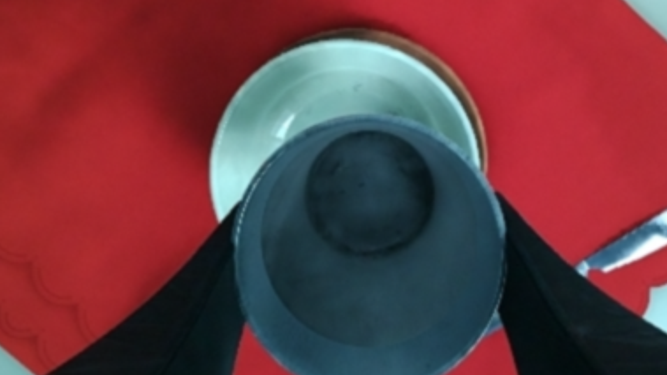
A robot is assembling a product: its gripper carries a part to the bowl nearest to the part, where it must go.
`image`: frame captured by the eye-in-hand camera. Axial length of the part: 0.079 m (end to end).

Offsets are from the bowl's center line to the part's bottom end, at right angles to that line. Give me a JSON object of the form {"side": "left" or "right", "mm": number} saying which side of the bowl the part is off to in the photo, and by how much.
{"side": "right", "mm": 12.3}
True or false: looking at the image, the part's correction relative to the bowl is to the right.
False
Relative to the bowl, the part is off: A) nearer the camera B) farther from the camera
B
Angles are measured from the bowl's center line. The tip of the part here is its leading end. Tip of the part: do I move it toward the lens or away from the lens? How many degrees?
Toward the lens, 4°
